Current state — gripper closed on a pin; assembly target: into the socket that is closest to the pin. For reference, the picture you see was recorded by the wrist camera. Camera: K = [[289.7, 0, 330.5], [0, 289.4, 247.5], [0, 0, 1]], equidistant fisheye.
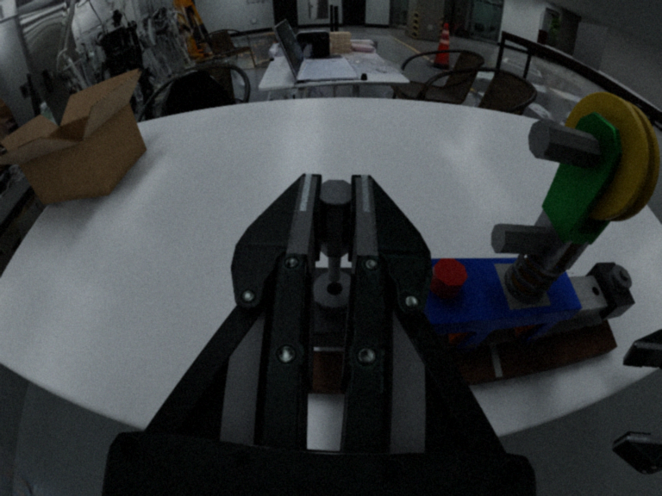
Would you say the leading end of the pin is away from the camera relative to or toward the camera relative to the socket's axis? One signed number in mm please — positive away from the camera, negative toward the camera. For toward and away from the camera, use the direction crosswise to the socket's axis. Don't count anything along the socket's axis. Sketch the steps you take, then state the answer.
Bottom at [334, 278], socket at [334, 288]
Gap along the axis ≈ 12.6 mm
Pushed straight in, it lands at [334, 291]
Its miss has a component of 3.2 px toward the camera
Scale that way ≈ 1.55 px/mm
Offset = 3.2 / 1.55 = 2.1 mm
=> -2.1
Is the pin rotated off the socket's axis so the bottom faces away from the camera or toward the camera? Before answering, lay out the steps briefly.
If it were straight, the pin would be seen about 35° from end-on
It's seen about 34° from end-on
Its tail end leans 35 - 34 = 1° toward the camera, so its bottom points away from the camera
=> away
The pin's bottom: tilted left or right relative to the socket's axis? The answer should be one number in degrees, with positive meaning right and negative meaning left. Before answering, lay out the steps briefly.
Bottom at [334, 278]
50 mm back along its center line: [335, 203]
If it were straight, that would be at [332, 201]
The difference has a component of 3.1 px right
At about 2.68 px/mm, that's 3.1 / 2.68 = 1.2 mm
Its tail end leans asin(1.2 / 50) = 1° that way, so its bottom points left
=> -1
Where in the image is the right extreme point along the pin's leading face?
[340, 278]
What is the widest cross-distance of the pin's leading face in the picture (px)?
12
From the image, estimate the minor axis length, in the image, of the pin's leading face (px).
10
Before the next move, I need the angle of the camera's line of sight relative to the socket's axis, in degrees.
33
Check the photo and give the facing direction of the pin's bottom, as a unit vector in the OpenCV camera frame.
[0.00, 0.64, 0.77]
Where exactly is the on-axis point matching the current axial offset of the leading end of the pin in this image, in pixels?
[334, 275]
